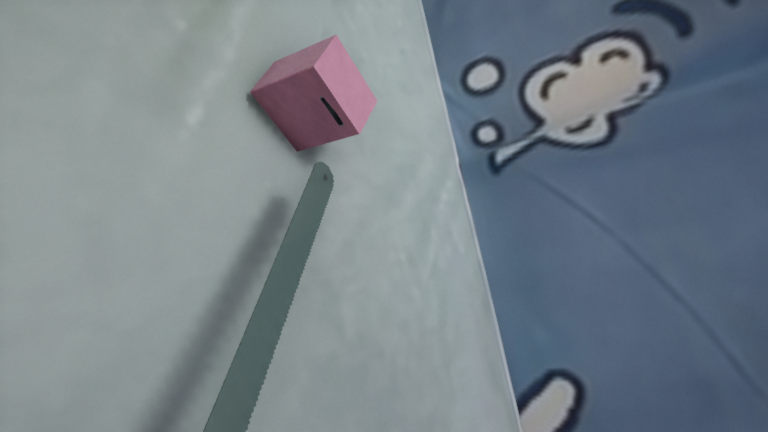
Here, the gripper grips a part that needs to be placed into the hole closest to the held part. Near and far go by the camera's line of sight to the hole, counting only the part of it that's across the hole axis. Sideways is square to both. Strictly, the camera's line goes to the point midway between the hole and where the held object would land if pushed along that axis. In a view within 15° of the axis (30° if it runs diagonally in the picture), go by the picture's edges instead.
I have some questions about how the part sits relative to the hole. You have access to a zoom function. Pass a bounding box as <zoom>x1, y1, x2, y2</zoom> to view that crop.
<zoom>210, 70, 400, 260</zoom>
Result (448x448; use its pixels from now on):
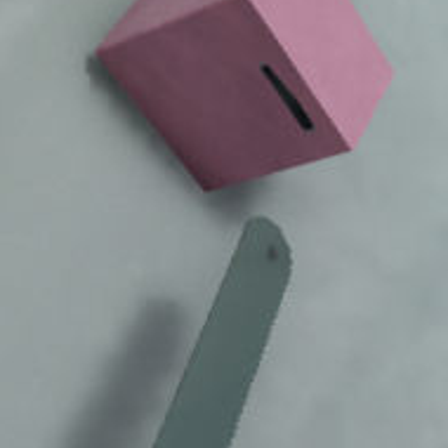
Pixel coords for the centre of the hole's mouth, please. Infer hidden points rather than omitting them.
(288, 97)
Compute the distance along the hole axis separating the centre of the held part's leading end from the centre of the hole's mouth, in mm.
20 mm
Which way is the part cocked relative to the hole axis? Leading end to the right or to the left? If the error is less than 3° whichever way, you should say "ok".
Left
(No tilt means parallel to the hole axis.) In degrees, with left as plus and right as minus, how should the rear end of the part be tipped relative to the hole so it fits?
+5°
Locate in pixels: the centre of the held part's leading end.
(278, 228)
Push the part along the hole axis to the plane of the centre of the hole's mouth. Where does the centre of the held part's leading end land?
(322, 149)
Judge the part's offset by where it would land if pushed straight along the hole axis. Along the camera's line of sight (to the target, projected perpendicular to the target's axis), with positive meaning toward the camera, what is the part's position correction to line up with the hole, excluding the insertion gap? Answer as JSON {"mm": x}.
{"mm": 6}
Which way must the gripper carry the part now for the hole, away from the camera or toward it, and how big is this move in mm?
Toward the camera, 6 mm.
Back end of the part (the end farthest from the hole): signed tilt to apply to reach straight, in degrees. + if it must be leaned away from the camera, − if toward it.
7°
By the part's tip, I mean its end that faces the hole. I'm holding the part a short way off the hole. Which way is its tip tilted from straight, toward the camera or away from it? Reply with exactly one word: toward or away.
away
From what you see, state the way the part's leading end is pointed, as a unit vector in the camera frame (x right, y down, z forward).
[0.17, -0.70, 0.69]
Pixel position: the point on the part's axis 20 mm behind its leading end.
(244, 315)
